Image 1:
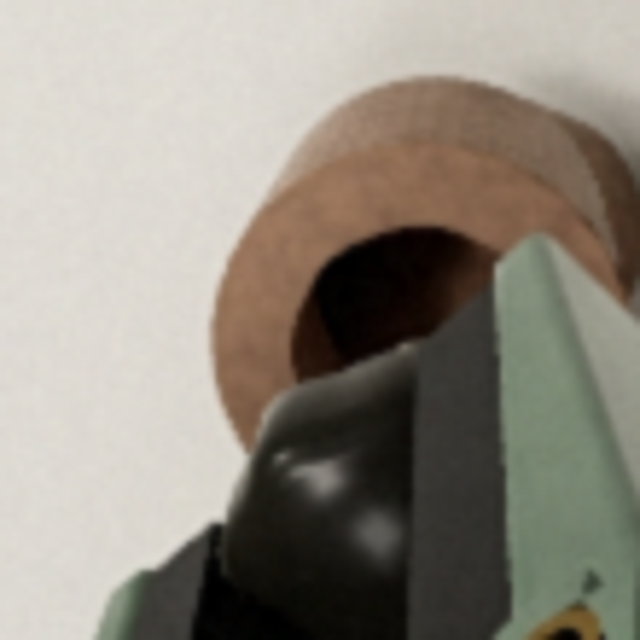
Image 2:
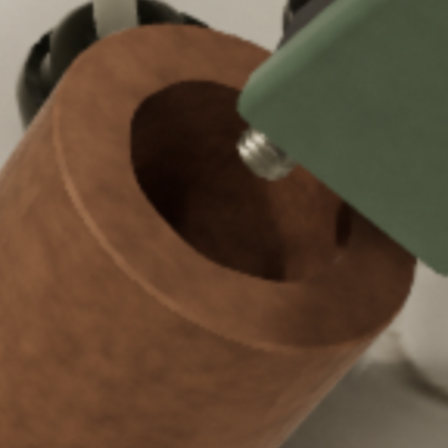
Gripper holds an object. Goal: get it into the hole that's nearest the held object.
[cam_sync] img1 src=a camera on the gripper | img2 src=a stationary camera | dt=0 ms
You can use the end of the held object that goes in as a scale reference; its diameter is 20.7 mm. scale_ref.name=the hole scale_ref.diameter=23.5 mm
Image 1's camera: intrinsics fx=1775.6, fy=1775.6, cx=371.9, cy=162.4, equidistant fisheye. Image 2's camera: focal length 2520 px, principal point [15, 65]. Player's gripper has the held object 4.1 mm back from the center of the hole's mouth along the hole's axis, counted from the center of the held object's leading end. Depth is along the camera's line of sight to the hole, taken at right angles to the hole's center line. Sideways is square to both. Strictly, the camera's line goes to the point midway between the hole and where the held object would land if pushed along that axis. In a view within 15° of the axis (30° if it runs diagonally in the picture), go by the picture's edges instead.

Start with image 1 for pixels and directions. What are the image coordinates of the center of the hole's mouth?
[420, 352]

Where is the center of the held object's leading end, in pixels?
[421, 368]

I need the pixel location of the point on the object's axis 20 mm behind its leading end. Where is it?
[411, 481]

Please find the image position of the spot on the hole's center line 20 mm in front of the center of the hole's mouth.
[409, 428]

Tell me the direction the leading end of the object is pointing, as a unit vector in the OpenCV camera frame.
[0.07, -0.34, 0.94]

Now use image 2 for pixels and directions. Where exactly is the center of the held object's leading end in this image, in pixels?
[264, 153]

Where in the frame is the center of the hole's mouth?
[241, 178]

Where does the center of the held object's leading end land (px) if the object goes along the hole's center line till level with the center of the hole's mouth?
[244, 179]

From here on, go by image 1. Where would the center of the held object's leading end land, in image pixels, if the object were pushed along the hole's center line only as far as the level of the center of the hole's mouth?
[423, 354]

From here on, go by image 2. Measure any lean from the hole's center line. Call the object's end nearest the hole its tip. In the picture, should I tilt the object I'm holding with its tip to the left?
No
